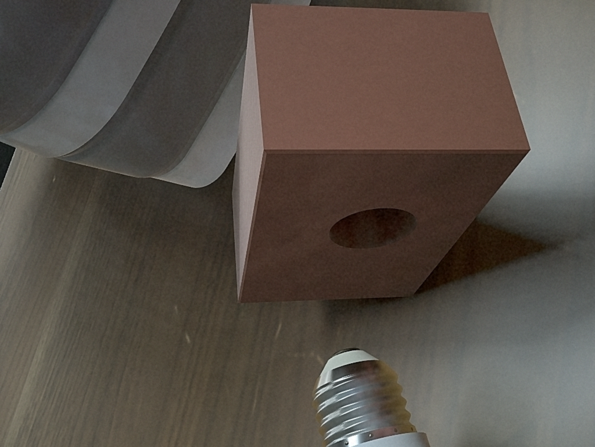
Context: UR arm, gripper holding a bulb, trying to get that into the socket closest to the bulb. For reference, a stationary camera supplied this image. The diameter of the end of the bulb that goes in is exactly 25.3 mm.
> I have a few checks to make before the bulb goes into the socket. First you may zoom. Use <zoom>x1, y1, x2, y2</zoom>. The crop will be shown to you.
<zoom>180, 117, 510, 447</zoom>
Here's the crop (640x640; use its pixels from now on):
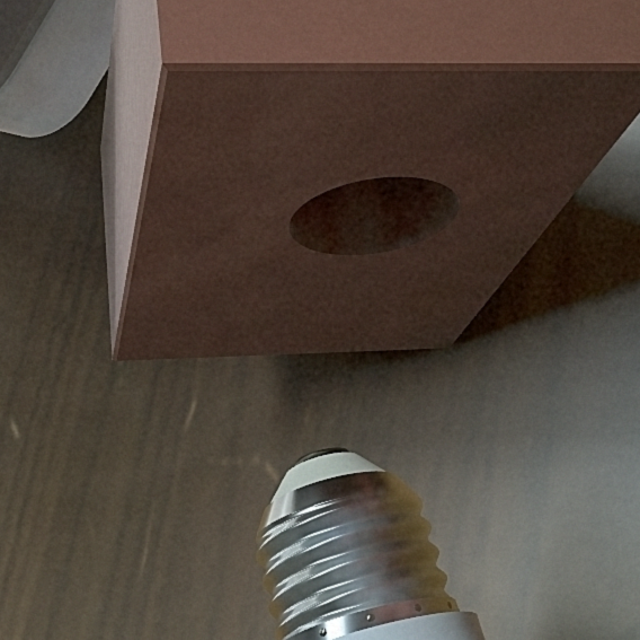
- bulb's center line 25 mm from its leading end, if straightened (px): (342, 630)
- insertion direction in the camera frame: [-0.09, -0.89, 0.45]
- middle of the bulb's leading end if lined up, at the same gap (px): (409, 428)
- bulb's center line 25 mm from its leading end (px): (366, 625)
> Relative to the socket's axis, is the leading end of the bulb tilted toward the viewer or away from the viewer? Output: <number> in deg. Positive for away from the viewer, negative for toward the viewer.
1
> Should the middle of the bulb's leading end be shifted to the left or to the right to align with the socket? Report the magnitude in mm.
right, 13.4 mm
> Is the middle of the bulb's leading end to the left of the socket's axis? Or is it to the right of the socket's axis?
left
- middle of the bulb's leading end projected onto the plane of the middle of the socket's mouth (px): (292, 248)
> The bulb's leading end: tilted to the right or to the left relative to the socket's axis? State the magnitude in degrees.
left, 8 degrees
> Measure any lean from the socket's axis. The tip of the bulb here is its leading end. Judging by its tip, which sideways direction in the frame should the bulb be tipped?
Right
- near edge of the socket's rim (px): (371, 178)
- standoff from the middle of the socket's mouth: 33.6 mm
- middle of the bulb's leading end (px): (319, 453)
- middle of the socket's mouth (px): (374, 218)
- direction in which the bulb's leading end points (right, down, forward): [-0.23, -0.85, 0.47]
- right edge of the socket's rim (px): (459, 205)
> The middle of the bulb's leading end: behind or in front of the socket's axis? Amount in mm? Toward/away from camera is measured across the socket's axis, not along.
behind, 6.8 mm
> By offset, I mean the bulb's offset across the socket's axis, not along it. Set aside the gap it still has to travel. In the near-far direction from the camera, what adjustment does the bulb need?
Move it nearer the camera.
